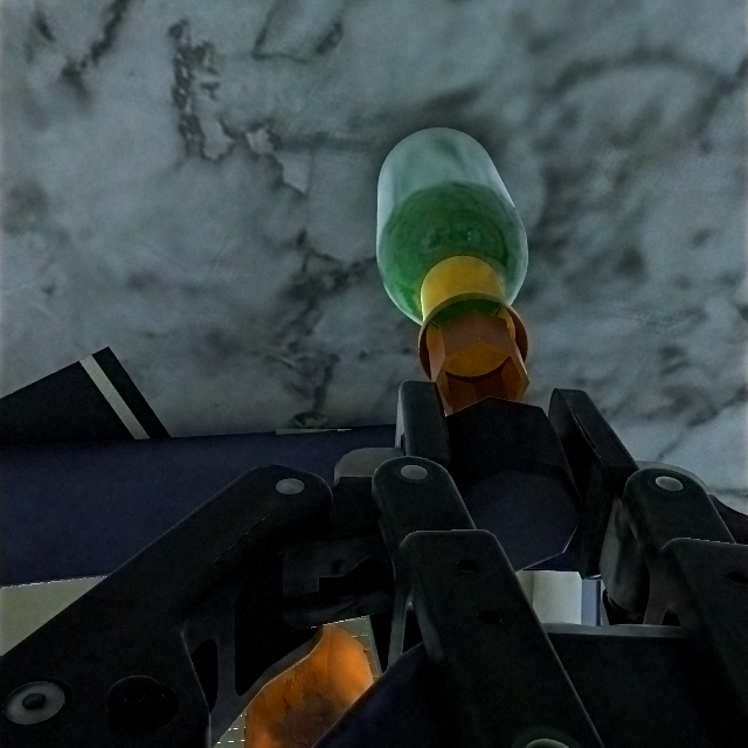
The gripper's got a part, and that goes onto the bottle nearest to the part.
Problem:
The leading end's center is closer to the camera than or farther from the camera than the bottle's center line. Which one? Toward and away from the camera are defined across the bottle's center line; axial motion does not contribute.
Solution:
Closer
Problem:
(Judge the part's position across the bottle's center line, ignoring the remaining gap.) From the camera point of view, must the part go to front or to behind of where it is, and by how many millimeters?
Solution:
To behind, 1 mm
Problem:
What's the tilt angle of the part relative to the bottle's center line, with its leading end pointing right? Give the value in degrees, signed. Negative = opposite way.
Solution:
-1
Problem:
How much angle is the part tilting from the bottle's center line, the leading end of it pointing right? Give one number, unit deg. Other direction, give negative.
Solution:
-1
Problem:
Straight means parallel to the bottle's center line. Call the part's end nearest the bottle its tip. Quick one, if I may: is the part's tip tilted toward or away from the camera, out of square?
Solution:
Toward
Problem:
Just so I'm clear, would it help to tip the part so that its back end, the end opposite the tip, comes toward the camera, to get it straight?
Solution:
Yes
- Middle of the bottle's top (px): [481, 385]
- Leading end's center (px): [492, 449]
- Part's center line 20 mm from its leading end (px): [509, 517]
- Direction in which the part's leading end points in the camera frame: [-0.02, -0.52, 0.85]
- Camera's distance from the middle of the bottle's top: 19.0 cm
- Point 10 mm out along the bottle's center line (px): [486, 406]
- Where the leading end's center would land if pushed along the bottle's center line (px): [478, 381]
